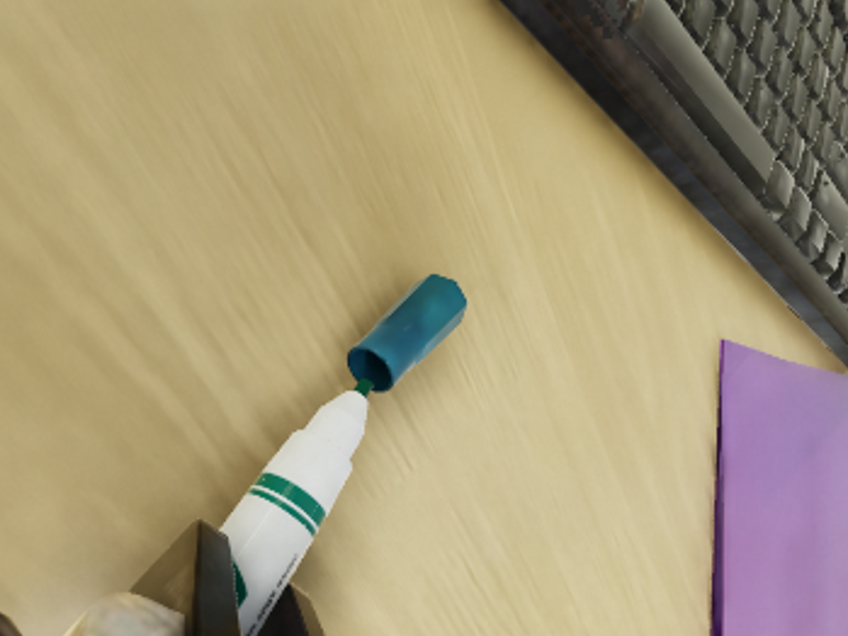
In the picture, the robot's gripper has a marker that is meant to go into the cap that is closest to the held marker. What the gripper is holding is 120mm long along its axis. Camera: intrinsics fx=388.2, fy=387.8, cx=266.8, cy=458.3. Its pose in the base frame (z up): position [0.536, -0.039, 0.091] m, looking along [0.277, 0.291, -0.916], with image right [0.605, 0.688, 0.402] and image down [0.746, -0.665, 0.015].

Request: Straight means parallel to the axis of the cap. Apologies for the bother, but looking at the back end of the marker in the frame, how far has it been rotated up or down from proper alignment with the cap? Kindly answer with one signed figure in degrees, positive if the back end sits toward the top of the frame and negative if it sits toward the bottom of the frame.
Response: -10°

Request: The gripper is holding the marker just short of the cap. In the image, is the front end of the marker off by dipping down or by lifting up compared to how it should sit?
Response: up

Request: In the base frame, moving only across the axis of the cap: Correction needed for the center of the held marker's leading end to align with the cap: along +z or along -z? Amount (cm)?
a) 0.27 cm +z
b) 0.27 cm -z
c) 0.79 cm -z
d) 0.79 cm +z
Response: b

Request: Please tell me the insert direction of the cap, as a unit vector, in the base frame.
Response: [0.00, 1.00, -0.01]

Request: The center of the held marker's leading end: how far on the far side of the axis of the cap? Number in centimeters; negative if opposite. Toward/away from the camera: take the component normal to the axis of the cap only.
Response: -0.22

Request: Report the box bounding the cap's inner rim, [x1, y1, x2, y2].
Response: [349, 349, 391, 390]

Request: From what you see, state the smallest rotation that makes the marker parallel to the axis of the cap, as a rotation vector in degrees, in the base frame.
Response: [4, 0, -9]

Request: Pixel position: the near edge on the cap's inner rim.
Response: [381, 358]

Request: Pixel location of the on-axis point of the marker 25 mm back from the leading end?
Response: [319, 456]

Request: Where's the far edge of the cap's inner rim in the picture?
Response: [358, 381]

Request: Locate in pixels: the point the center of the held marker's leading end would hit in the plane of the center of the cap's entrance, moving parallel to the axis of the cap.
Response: [378, 371]

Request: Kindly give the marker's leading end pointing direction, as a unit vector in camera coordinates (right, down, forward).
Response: [0.55, -0.77, 0.33]

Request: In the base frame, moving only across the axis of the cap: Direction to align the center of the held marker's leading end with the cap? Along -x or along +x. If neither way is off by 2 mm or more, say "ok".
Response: ok

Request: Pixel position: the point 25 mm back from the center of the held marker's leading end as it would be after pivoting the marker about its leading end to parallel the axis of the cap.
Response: [304, 445]

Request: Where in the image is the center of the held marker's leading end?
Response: [369, 380]

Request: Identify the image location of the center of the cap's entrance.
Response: [369, 370]
